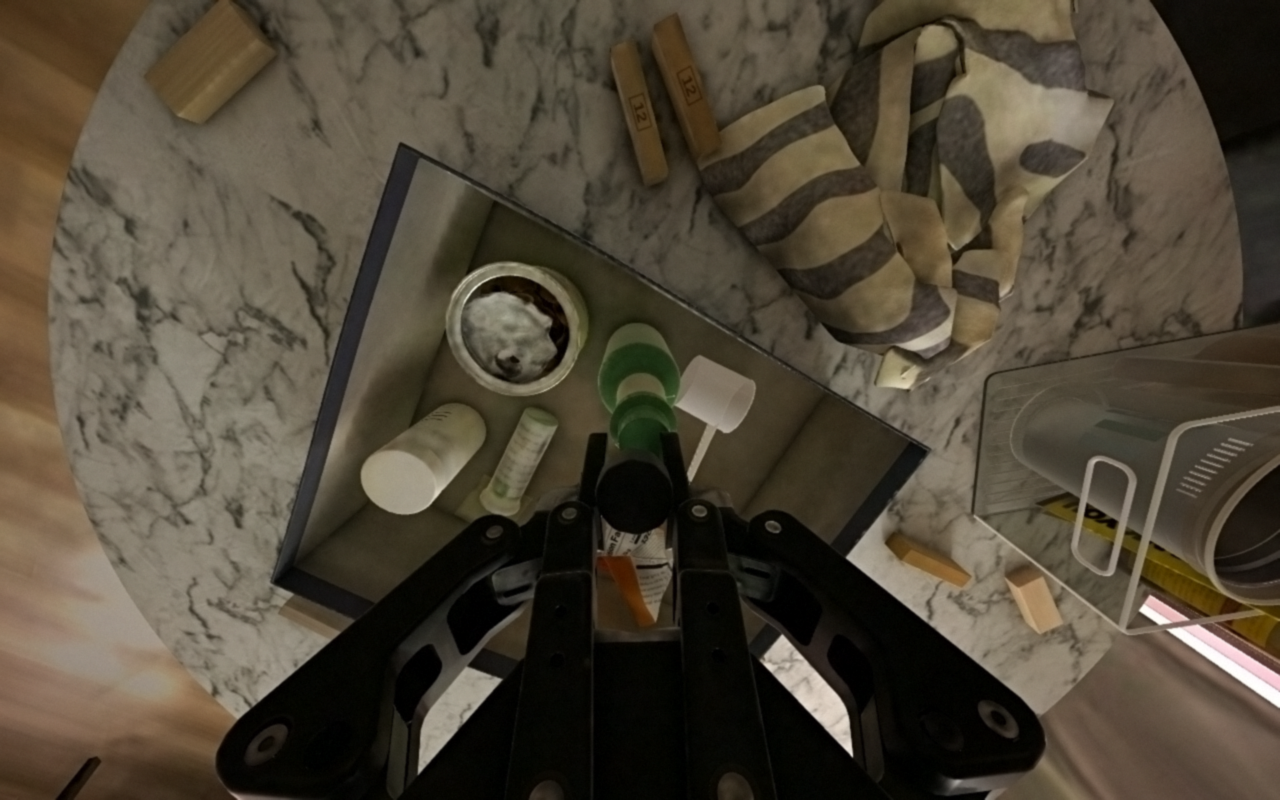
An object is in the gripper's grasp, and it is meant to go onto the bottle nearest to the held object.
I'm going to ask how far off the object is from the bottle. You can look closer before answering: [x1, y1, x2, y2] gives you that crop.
[550, 350, 730, 530]
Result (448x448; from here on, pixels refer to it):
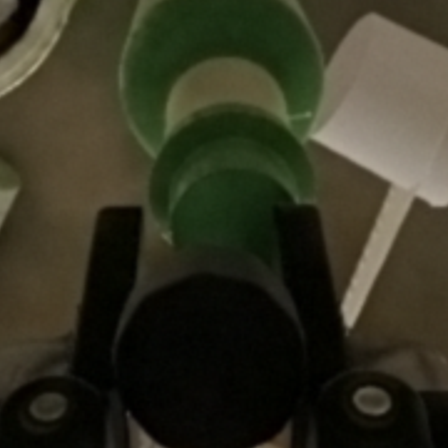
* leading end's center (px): [209, 327]
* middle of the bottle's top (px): [236, 230]
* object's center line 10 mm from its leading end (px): [209, 356]
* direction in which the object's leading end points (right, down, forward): [-0.01, -0.13, 0.99]
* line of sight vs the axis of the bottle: 24.3°
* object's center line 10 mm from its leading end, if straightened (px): [210, 370]
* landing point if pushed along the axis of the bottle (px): [208, 249]
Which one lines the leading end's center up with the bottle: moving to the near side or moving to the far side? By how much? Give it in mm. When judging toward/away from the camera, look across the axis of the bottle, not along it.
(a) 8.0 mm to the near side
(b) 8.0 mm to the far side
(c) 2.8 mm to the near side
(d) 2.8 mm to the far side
c
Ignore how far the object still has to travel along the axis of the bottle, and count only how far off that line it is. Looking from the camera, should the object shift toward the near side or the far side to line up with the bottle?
Near side
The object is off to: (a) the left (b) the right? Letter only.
a
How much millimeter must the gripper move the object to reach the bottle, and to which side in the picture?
4.4 mm to the right
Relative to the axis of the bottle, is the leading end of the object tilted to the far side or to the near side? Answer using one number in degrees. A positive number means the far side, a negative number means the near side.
10.5
